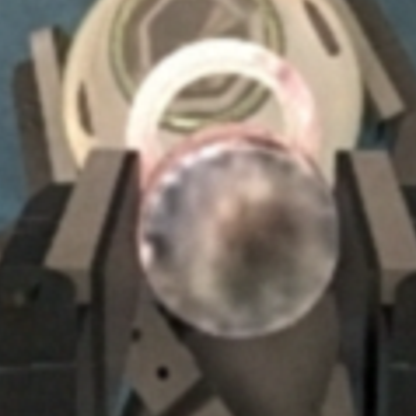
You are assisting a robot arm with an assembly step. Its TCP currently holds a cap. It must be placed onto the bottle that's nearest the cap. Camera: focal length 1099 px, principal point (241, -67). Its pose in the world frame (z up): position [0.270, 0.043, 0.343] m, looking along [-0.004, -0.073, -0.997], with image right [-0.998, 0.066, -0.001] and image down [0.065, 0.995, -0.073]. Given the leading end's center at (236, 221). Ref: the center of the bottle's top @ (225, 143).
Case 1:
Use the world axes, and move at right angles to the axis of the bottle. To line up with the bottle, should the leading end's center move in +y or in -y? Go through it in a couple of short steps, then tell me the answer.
Move right ≈ -1.7 mm, along [-1.00, 0.07, 0.00]
Move down in the image ≈ -9.9 mm, along [0.07, 1.00, 0.00]
y: -1.7 × 0.07 + -9.9 × 1.0 = -10.0 mm
=> -y
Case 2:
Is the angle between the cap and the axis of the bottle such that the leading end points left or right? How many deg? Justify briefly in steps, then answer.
Leading end at (236, 221)
10 mm back along its center line: (235, 240)
If it were straight, that would be at (235, 235)
The difference has a component of 0.3 px left
At about 7.45 px/mm, that's 0.3 / 7.45 = 0.0 mm
Its rear end leans asin(0.0 / 10) = 0° that way
=> 0°
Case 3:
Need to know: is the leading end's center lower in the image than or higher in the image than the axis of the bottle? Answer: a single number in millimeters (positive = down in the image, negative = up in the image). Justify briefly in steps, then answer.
Leading end at (236, 221), bottle at (225, 143)
Gap along the axis ≈ 10.6 mm
Pushed straight on, it lands at (236, 208)
Its miss has a component of 65.3 px down in the image
Scale that way ≈ 6.62 px/mm
Offset = 65.3 / 6.62 = 9.9 mm
=> 9.9
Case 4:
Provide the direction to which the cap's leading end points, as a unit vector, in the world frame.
[-0.01, -0.07, -1.00]
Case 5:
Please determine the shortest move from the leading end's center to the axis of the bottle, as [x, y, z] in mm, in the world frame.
[1.0, -9.9, 0.0]
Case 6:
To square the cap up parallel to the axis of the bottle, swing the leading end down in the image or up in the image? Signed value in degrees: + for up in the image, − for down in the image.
-4
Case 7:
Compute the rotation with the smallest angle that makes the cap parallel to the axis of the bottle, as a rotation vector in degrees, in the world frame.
[4, 0, 0]
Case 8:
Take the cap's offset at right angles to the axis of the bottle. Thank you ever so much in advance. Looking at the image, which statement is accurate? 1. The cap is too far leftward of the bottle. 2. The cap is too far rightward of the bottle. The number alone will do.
2
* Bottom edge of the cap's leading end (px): (236, 320)
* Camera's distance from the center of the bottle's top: 17.2 cm
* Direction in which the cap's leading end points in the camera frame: [0.01, 0.00, 1.00]
